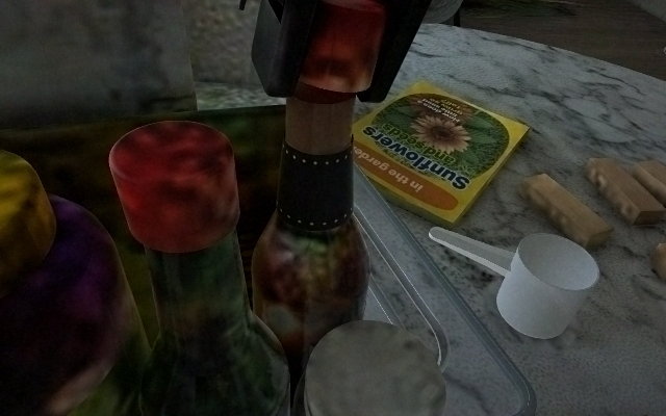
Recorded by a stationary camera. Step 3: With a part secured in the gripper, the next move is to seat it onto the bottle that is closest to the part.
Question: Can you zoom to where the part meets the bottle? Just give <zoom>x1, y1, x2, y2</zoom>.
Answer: <zoom>260, 0, 450, 190</zoom>
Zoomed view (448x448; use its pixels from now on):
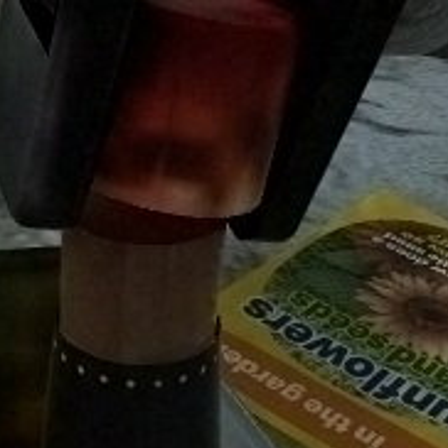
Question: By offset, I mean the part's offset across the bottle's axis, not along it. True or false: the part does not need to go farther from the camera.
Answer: False
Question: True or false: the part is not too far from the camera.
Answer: True
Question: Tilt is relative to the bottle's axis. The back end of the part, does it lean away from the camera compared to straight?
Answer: Yes
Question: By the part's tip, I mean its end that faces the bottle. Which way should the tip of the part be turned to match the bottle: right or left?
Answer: Right
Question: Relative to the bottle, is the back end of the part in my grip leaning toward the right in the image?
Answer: Yes
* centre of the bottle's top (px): [144, 204]
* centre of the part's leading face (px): [159, 173]
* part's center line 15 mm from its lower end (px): [187, 47]
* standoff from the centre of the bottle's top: 5.6 mm
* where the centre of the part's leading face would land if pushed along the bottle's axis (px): [156, 215]
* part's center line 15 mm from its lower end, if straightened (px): [167, 47]
